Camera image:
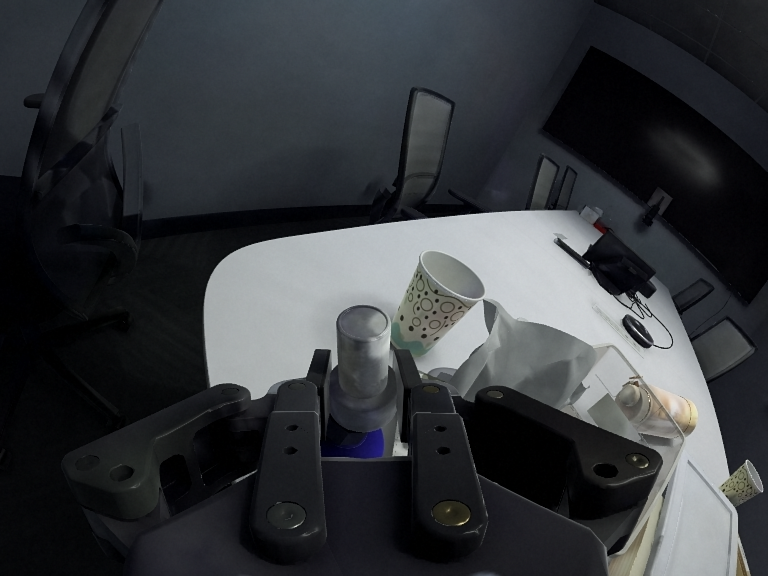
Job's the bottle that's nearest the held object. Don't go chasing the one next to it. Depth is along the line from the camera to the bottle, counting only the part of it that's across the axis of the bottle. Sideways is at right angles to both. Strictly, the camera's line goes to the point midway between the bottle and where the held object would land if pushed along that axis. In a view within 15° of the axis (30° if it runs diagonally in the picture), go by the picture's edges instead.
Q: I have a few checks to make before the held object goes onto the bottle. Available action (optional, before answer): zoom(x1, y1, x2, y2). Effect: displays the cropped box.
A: zoom(270, 270, 460, 460)
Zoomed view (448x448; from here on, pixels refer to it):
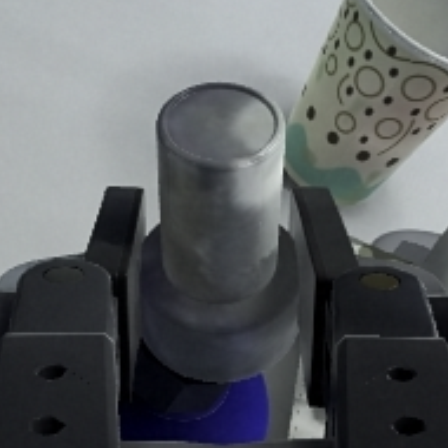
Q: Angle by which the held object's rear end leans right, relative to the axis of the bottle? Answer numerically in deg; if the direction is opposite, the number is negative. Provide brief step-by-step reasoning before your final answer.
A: Bottom at (219, 315)
30 mm back along its center line: (219, 200)
If it were straight, that would be at (294, 211)
The difference has a component of 66.5 px left
At about 6.55 px/mm, that's 66.5 / 6.55 = 10.2 mm
Its rear end leans asin(10.2 / 30) = 20° that way, so its bottom points right
Final answer: -20
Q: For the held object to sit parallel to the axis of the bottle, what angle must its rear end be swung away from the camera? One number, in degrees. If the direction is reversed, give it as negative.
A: 11
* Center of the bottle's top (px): (193, 331)
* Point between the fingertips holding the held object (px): (218, 244)
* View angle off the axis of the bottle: 39°
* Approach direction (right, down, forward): [-0.42, 0.74, 0.53]
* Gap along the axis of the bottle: 6.0 mm
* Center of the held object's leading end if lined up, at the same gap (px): (206, 314)
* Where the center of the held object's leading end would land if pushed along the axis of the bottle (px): (206, 332)
